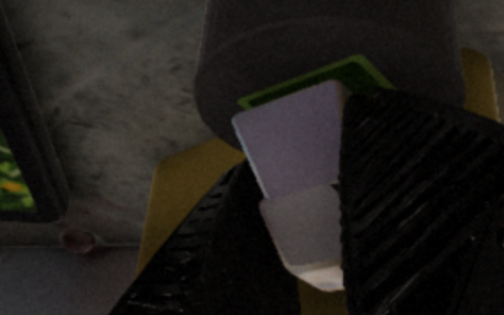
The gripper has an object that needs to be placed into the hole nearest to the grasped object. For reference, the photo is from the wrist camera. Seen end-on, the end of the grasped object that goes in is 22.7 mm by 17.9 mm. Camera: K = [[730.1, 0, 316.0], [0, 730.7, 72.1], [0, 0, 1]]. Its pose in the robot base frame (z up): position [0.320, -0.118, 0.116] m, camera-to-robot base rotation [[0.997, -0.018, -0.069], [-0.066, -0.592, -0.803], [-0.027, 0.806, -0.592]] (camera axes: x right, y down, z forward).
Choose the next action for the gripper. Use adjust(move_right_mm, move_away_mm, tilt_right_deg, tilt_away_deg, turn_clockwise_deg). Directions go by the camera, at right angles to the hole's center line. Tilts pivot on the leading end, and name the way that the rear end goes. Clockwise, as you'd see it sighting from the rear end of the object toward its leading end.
adjust(4.2, 4.1, -7, -1, -6)

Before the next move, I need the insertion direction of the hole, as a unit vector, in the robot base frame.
[0.00, 0.00, -1.00]

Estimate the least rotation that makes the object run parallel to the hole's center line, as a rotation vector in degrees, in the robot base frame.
[-1, -7, 0]

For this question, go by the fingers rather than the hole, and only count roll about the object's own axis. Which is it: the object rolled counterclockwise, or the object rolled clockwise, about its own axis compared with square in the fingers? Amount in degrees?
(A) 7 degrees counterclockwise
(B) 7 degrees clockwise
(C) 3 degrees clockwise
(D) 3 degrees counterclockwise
B

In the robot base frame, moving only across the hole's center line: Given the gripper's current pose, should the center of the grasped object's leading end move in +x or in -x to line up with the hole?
+x

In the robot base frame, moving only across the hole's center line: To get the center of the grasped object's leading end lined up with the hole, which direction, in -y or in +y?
-y

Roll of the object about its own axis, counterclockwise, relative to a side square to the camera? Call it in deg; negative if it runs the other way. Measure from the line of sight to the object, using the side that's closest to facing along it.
25
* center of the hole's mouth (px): (328, 107)
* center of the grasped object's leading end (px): (306, 116)
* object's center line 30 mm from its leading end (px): (321, 272)
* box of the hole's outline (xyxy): [245, 60, 409, 147]
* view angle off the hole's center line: 56 degrees
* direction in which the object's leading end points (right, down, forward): [-0.09, -0.81, 0.58]
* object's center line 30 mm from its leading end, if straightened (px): (299, 272)
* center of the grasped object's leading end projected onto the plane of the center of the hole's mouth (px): (307, 94)
